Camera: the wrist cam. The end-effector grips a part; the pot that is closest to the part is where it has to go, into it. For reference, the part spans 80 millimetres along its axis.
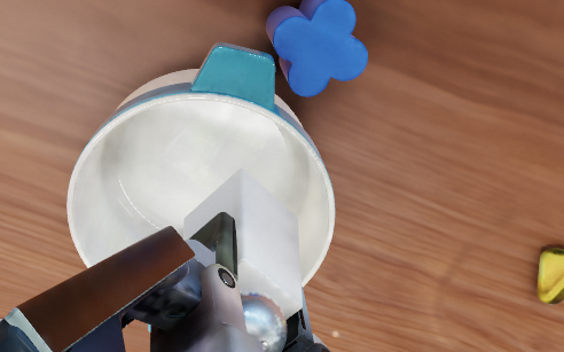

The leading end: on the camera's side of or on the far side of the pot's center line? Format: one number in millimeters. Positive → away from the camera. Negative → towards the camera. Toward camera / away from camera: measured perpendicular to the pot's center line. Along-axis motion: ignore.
-11.4

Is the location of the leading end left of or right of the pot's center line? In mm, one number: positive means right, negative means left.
17.6

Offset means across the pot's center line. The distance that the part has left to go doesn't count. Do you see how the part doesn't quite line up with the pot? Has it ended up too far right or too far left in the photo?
It's ended up too far right.
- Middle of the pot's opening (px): (201, 224)
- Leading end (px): (240, 218)
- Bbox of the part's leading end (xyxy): [182, 165, 299, 265]
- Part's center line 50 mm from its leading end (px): (243, 293)
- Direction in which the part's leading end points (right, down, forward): [0.01, -0.46, 0.89]
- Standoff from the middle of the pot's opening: 12.1 mm
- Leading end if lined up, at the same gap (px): (200, 239)
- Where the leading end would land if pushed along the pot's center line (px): (240, 204)
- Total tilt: 0.3 degrees
